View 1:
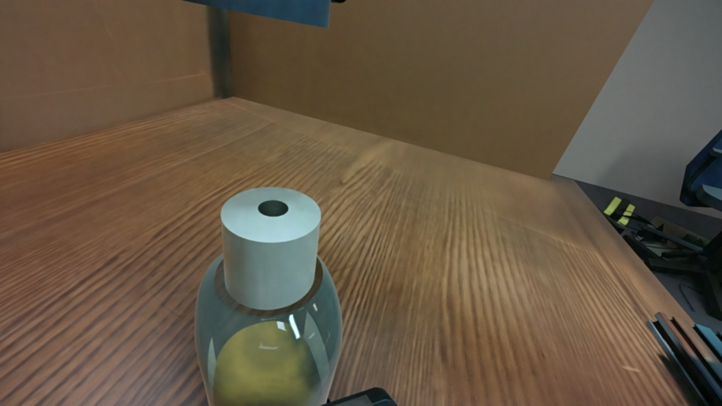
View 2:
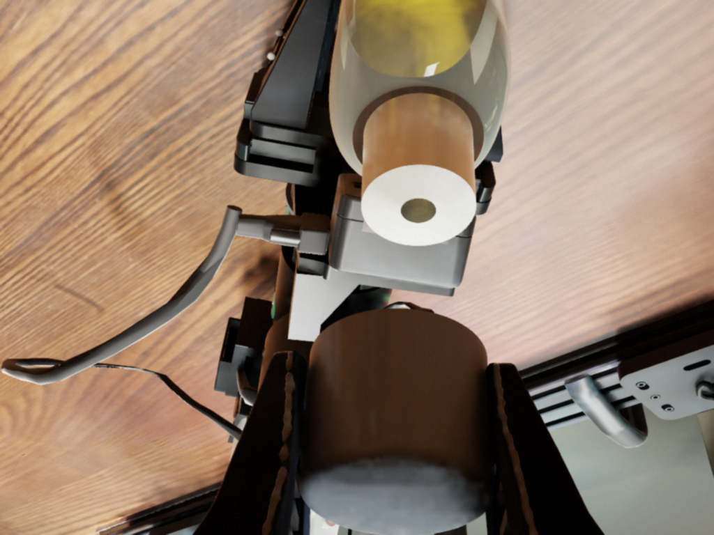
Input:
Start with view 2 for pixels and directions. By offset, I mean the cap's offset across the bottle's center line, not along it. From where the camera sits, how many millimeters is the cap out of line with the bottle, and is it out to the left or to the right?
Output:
3.9 mm, to the left

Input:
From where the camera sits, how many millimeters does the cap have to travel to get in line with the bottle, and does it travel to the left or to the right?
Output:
3.9 mm, to the right

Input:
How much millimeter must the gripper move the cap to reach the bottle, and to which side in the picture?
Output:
3.9 mm to the right

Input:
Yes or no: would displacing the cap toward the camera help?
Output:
No

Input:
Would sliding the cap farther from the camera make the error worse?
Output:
No
